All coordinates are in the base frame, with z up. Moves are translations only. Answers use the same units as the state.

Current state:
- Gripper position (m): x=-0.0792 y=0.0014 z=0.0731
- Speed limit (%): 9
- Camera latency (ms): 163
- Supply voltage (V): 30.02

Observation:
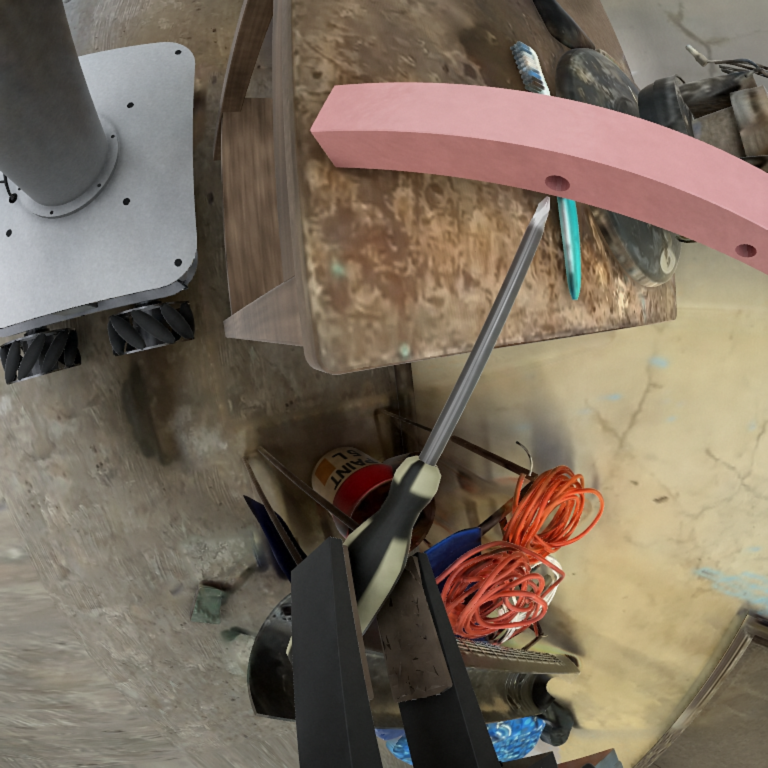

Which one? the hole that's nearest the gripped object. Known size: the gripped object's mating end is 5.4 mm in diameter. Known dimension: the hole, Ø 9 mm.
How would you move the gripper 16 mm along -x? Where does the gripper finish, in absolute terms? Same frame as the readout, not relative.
x=-0.0952 y=0.0014 z=0.0731
